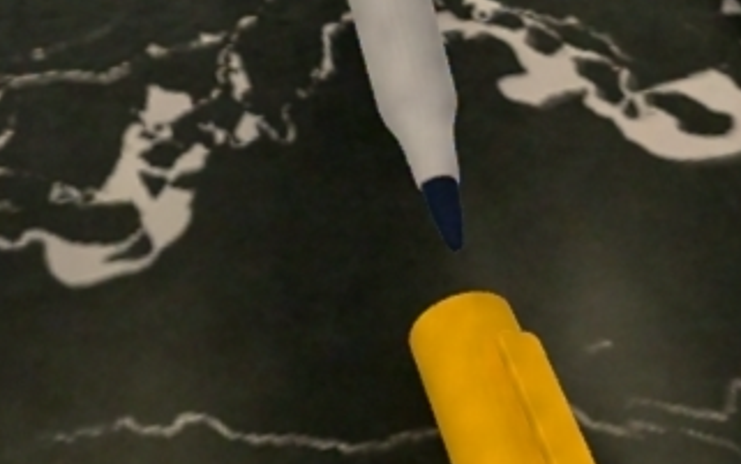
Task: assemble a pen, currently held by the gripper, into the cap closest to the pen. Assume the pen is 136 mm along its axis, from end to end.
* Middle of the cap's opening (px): [460, 326]
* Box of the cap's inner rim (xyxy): [416, 295, 503, 356]
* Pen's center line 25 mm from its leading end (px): [400, 37]
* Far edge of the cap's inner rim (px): [471, 350]
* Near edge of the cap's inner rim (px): [449, 301]
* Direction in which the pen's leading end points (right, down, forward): [0.28, 0.90, -0.32]
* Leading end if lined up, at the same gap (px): [453, 310]
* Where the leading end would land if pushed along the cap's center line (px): [464, 268]
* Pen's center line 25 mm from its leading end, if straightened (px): [386, 84]
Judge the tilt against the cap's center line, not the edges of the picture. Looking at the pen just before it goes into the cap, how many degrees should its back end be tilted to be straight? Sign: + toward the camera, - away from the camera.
-15°
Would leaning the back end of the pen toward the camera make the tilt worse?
Yes
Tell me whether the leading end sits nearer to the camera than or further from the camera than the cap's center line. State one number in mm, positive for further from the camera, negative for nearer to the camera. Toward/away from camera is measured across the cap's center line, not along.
-9
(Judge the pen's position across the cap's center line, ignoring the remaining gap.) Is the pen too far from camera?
No
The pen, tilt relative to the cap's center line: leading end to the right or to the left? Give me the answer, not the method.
Left
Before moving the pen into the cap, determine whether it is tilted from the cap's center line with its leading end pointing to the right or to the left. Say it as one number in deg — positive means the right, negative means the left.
-7
